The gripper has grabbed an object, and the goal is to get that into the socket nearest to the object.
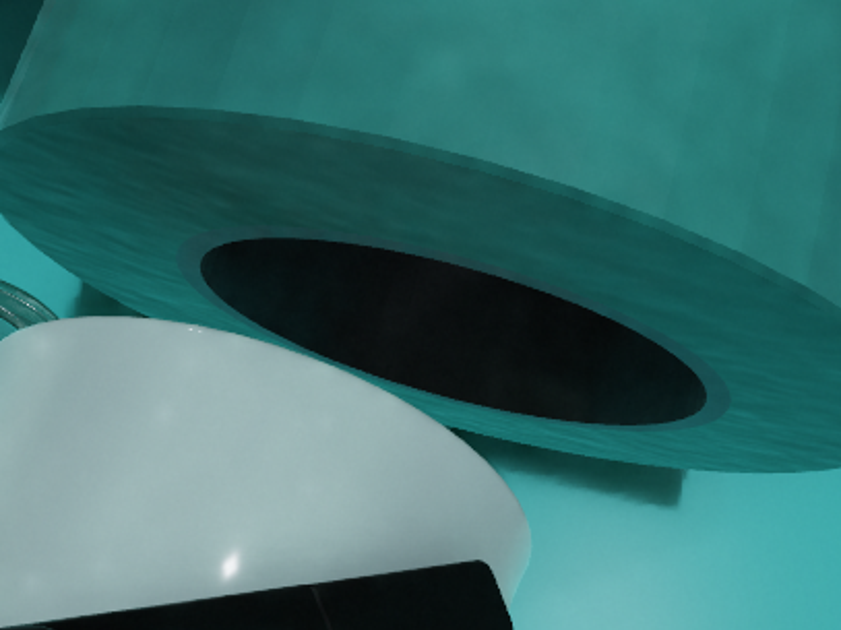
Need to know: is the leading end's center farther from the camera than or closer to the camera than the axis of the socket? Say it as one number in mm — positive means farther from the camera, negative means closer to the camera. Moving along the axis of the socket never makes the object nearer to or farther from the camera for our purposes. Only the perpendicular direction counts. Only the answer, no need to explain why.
-9.1
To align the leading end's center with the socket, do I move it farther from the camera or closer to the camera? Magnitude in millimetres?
Farther, 9.1 mm
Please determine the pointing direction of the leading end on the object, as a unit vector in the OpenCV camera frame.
[0.20, -0.80, 0.57]
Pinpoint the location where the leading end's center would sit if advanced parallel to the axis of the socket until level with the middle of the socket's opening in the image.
[319, 292]
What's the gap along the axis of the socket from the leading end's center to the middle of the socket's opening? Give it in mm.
30.9 mm
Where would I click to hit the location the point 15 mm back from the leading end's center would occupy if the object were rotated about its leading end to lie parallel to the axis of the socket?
[226, 586]
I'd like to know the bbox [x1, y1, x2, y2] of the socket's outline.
[200, 237, 705, 425]
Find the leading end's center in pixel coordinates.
[258, 486]
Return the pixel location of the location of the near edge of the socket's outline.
[494, 275]
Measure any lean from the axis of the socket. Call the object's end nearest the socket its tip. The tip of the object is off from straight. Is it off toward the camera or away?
away
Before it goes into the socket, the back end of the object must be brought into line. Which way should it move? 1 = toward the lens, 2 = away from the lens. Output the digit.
2
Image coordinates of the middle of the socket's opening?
[453, 346]
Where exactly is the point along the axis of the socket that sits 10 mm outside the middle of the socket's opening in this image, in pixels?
[437, 403]
